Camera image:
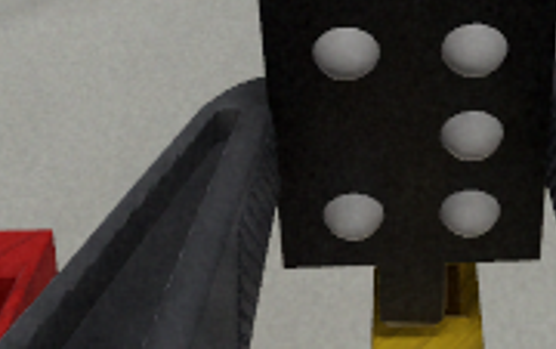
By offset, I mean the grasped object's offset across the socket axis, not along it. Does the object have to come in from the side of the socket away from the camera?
No
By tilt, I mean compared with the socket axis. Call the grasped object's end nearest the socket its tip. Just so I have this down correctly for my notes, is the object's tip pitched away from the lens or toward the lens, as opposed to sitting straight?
Away
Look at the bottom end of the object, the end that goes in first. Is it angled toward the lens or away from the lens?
away
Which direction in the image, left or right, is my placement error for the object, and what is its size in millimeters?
Left, 1.9 mm
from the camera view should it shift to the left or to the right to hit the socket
to the right
